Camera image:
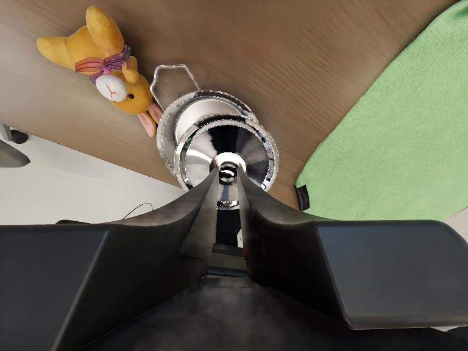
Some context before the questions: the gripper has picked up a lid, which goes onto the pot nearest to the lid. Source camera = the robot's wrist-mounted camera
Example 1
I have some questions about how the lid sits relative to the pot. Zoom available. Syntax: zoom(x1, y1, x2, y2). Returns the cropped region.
zoom(90, 40, 310, 260)
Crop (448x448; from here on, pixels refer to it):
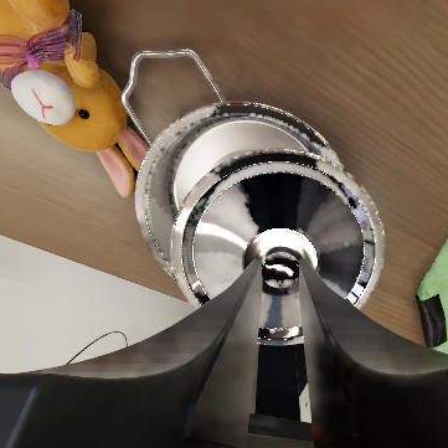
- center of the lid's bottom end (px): (280, 260)
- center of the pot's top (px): (247, 224)
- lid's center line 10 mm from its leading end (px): (280, 269)
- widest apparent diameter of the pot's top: 223 px
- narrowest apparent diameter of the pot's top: 203 px
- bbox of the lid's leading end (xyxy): [188, 166, 368, 331]
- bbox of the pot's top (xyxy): [134, 101, 354, 308]
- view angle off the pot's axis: 24°
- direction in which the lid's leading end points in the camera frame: [-0.06, -0.47, 0.88]
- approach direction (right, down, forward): [-0.05, -0.54, 0.84]
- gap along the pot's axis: 7 mm
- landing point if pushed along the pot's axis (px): (279, 252)
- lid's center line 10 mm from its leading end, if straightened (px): (280, 271)
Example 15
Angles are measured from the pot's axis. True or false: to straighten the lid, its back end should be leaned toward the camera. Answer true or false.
false
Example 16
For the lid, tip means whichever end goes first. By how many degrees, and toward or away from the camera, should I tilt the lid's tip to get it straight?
5 degrees, toward the camera.
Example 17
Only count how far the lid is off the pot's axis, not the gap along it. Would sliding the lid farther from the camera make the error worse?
Yes
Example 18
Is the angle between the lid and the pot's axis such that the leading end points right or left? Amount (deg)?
0°
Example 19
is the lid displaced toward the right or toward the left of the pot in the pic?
toward the right
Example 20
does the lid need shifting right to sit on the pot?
no
